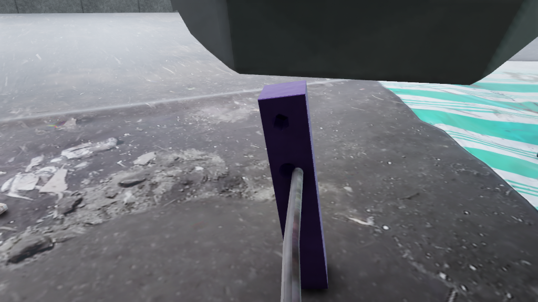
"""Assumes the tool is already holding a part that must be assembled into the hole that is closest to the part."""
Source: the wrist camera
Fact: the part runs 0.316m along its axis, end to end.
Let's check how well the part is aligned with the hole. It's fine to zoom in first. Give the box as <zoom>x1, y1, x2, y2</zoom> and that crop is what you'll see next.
<zoom>240, 130, 340, 230</zoom>
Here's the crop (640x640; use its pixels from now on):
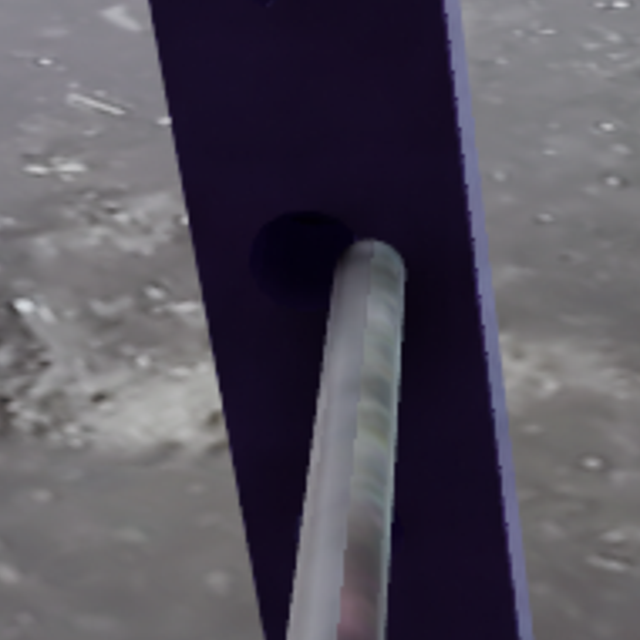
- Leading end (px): (370, 262)
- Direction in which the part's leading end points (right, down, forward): [0.10, -0.38, 0.92]

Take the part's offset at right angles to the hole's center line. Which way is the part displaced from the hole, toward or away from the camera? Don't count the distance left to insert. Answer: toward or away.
toward

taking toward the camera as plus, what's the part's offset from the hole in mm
+0.9 mm
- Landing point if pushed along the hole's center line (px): (370, 260)
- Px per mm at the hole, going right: 9.3

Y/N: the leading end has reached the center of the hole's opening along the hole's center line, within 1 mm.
Yes
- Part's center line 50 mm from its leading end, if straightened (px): (348, 546)
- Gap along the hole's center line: 0.4 mm
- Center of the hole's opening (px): (306, 261)

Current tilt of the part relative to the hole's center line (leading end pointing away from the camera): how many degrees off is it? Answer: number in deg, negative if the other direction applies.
4

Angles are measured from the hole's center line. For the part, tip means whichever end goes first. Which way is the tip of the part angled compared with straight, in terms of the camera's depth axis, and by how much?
Away from the camera, 4°

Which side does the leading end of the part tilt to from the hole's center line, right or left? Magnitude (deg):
0 degrees
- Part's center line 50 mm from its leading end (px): (356, 514)
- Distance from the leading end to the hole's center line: 6.8 mm
